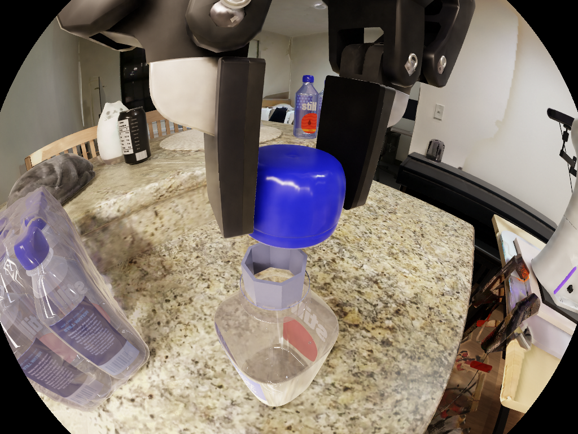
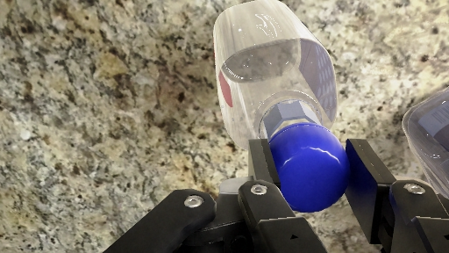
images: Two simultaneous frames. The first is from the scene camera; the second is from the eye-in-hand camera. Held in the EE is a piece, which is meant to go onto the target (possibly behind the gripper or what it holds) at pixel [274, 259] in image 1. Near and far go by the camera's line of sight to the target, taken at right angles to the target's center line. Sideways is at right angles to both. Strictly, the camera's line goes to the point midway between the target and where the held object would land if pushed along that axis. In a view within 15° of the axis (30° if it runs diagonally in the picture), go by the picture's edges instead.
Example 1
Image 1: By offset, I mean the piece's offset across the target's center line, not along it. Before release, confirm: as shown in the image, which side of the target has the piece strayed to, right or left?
Right
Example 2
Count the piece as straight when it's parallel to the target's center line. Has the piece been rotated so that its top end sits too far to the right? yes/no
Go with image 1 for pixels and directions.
yes
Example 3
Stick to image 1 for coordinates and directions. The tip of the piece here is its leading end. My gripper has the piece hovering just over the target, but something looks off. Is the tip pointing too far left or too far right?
Too far left.
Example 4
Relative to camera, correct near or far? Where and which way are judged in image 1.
Far
